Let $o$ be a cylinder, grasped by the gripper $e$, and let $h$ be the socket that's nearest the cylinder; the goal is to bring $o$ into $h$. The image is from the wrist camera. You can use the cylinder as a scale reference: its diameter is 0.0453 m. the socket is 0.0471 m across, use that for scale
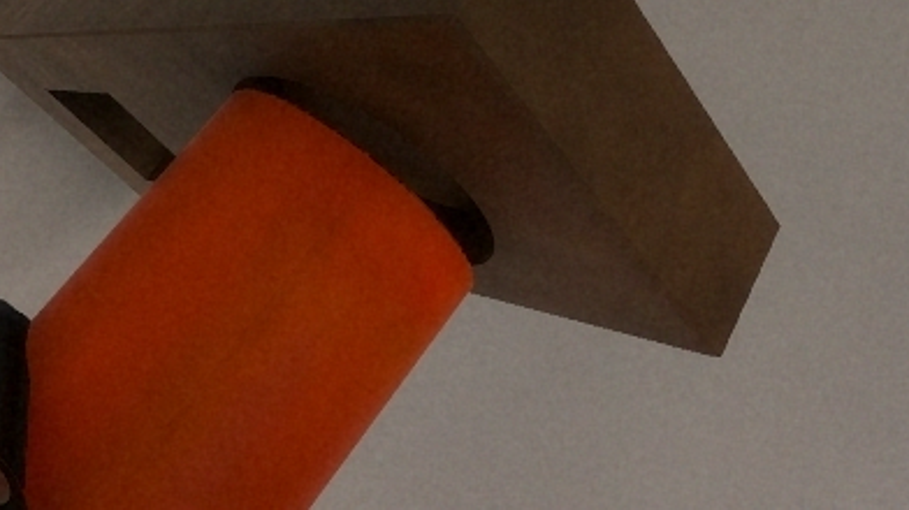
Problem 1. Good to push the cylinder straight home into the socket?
Not yet. Swing the cylinder's back end 5° right and 4° toward the camera, pivoting on its leading end. Move the cylinder 4.4 mm away from the camera. Then slide it straight in.
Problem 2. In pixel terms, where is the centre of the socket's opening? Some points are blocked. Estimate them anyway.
[357, 175]
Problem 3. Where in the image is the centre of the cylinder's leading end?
[349, 191]
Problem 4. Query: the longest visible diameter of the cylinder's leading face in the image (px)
306 px
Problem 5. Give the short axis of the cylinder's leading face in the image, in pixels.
75 px
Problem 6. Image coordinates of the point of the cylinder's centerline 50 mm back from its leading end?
[122, 471]
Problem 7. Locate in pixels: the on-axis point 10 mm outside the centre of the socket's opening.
[323, 228]
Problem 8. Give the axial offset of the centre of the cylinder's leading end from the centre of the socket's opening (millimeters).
4.3 mm
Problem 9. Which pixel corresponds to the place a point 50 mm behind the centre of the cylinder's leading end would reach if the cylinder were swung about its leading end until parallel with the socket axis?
[149, 494]
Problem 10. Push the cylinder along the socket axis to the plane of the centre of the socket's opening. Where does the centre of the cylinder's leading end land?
[364, 168]
